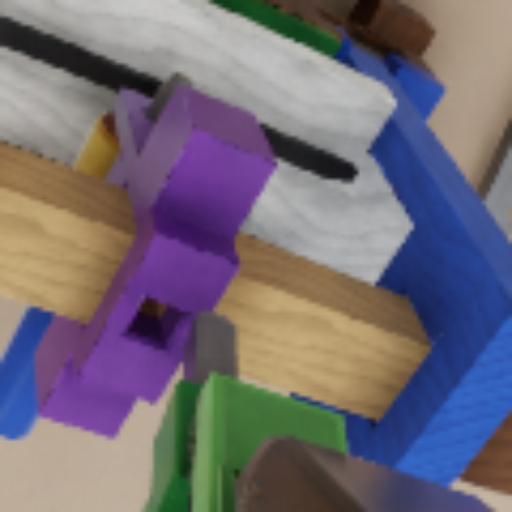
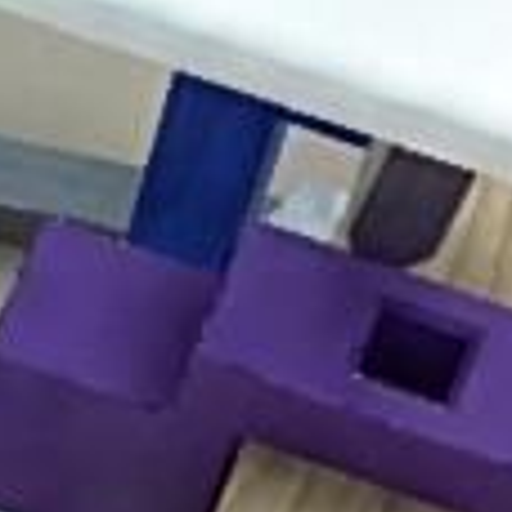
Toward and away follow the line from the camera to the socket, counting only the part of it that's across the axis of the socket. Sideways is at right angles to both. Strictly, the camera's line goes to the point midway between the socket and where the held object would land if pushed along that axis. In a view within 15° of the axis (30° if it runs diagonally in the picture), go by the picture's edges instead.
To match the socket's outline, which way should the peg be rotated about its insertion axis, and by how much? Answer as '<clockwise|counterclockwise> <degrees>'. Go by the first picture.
clockwise 11

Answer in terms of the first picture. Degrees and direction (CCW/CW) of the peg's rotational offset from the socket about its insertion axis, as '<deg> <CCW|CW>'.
11 CCW

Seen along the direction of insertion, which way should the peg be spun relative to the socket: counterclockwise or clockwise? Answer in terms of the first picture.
It should be spun clockwise.

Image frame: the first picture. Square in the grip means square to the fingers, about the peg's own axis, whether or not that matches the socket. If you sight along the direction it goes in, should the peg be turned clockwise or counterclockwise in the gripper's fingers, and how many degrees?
Clockwise, 5 degrees

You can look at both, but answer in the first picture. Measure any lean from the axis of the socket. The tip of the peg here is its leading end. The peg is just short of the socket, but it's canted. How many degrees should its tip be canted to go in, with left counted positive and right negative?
+9°

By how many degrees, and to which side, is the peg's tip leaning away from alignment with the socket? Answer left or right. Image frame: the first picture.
9 degrees, right

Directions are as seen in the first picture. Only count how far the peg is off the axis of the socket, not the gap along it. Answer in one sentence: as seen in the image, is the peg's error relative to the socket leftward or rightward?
Its error is rightward.

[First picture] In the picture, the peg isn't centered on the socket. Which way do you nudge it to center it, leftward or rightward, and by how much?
Leftward, 10.0 mm
